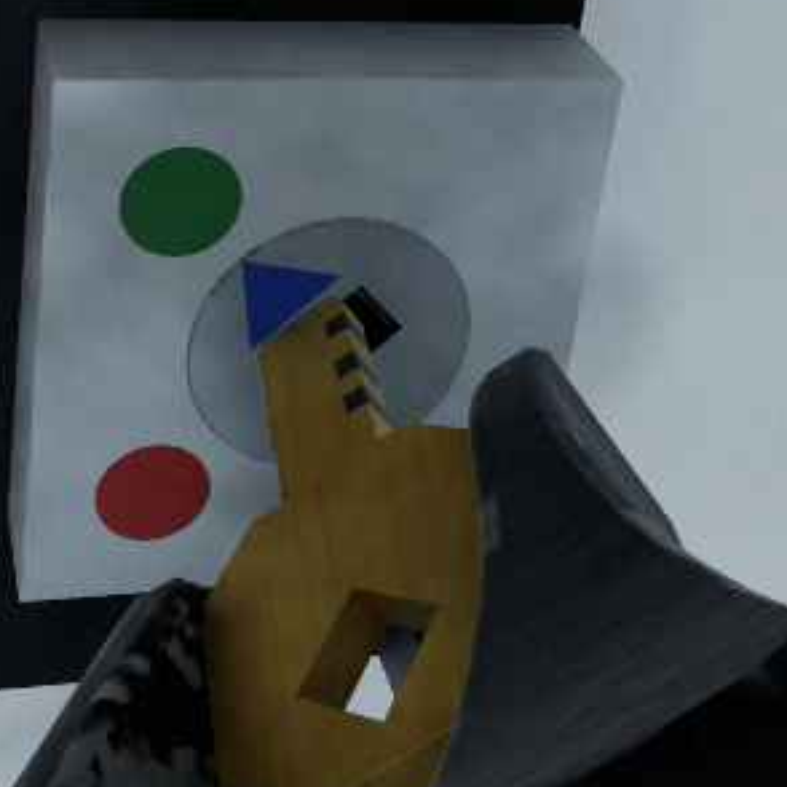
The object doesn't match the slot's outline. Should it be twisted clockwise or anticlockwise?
anticlockwise
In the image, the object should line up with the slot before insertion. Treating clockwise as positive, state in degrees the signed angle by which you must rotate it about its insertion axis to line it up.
-3°
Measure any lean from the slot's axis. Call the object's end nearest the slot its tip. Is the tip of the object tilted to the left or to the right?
The tip is tilted to the right.
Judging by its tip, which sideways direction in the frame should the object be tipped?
Left
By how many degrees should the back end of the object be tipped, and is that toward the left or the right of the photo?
6°, toward the right.
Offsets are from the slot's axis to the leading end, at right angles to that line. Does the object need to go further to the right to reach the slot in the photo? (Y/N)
Y
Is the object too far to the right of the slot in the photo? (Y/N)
N
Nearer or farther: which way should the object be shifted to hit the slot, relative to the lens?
Farther
